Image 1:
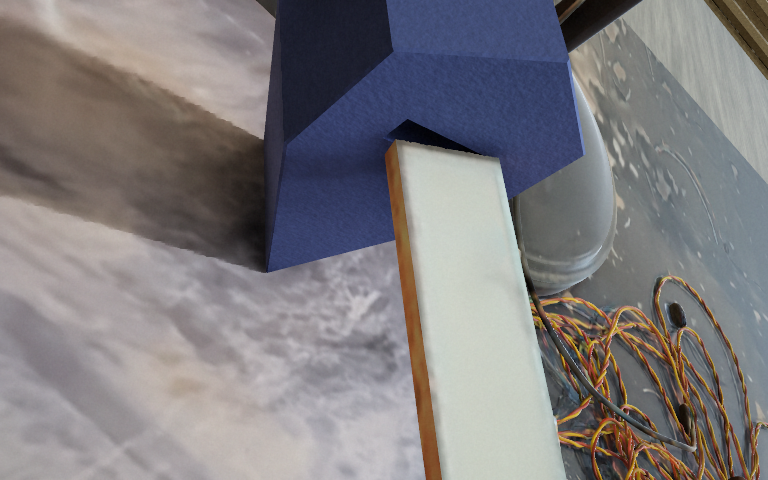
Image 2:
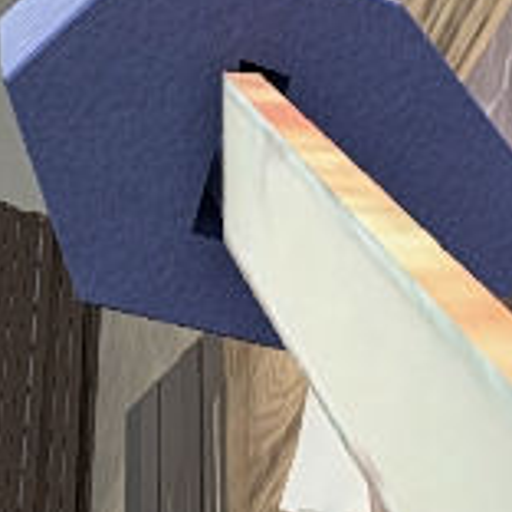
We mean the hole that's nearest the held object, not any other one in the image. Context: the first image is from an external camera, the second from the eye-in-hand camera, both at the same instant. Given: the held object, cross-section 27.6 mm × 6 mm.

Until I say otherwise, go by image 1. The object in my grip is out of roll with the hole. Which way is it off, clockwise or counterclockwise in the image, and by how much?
Counterclockwise, by 16°.
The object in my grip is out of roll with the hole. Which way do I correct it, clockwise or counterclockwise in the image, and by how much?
Clockwise, by 16°.
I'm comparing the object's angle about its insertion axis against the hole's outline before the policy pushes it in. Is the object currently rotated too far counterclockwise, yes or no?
Yes.
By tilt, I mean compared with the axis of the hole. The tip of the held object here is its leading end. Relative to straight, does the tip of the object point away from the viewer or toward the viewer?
toward
